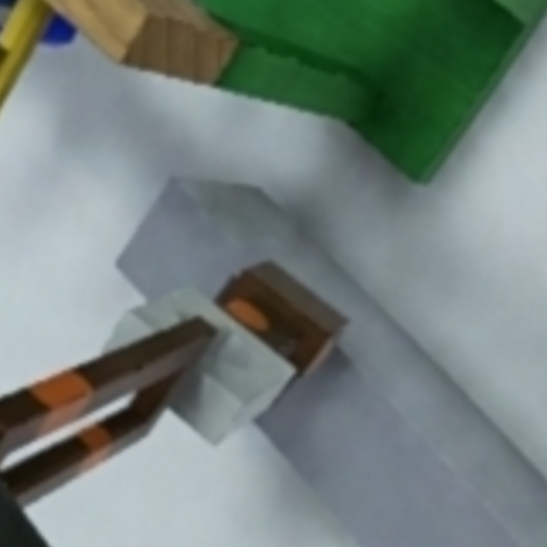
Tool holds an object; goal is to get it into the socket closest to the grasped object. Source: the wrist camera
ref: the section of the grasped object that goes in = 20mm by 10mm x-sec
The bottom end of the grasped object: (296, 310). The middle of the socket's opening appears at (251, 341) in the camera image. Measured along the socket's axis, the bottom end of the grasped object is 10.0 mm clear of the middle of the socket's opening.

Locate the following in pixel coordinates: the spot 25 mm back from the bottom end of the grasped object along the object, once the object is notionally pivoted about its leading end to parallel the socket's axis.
(227, 314)
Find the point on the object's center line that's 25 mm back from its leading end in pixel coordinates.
(253, 333)
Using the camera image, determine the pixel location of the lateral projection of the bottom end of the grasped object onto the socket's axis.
(225, 344)
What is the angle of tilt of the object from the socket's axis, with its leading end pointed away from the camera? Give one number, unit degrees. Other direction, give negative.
10
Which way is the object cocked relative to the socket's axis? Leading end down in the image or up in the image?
up
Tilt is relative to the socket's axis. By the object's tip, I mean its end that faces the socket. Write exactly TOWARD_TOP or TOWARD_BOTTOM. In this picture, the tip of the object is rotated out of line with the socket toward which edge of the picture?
TOWARD_TOP
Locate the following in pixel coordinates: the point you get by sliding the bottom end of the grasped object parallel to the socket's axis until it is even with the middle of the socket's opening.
(319, 308)
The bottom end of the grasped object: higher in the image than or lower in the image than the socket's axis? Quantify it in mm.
5.5 mm higher
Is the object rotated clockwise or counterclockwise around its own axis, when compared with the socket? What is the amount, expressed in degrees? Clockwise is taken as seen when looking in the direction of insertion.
4° counterclockwise
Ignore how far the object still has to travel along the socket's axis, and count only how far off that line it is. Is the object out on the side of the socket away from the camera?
No
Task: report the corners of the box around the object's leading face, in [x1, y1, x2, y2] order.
[243, 258, 351, 362]
